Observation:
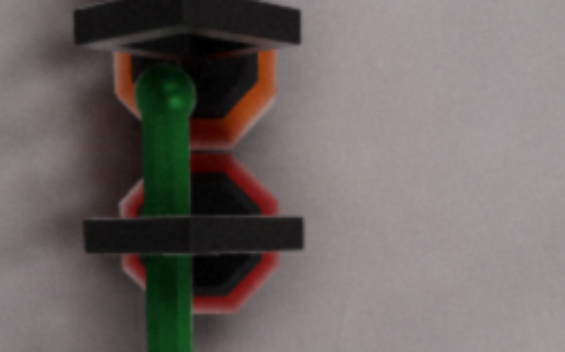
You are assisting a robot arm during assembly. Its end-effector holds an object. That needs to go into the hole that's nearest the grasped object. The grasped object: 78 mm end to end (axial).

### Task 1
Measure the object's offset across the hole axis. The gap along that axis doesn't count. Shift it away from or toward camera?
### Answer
Toward

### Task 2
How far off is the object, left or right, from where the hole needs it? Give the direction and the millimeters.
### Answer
2 mm left
